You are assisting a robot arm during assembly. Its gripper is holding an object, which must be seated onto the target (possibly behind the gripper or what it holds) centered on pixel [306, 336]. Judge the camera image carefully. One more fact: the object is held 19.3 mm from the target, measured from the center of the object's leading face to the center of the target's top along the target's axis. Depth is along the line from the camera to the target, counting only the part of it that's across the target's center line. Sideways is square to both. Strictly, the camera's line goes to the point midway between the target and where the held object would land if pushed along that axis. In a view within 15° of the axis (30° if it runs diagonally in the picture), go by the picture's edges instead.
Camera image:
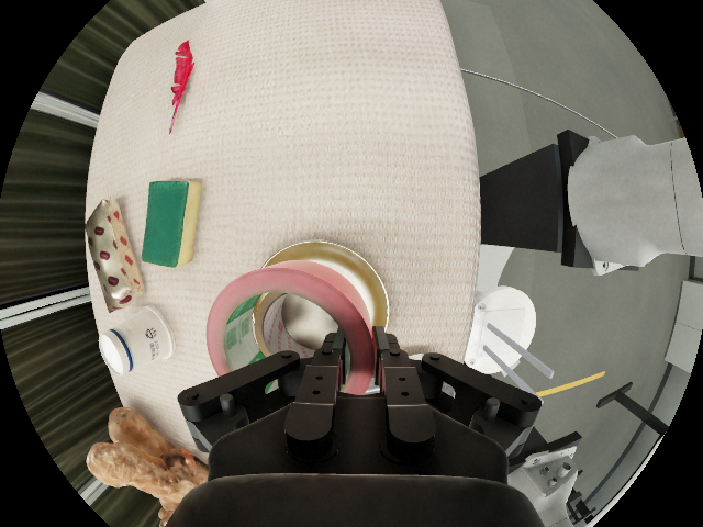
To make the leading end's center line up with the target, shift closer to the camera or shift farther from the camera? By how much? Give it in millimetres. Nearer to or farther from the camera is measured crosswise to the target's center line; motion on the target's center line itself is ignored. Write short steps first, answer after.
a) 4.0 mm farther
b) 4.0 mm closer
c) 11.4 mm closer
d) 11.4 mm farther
Leading end at (300, 330), target at (306, 336)
Gap along the axis ≈ 19.3 mm
Pushed straight on, it lands at (306, 321)
Its miss has a component of 12.6 px closer to the camera
Scale that way ≈ 1.11 px/mm
Offset = 12.6 / 1.11 = 11.4 mm
Final answer: d
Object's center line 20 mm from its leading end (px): (293, 341)
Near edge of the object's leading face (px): (335, 270)
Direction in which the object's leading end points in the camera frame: [0.03, -0.10, 0.99]
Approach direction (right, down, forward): [0.04, -0.11, 0.99]
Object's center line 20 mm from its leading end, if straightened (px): (292, 341)
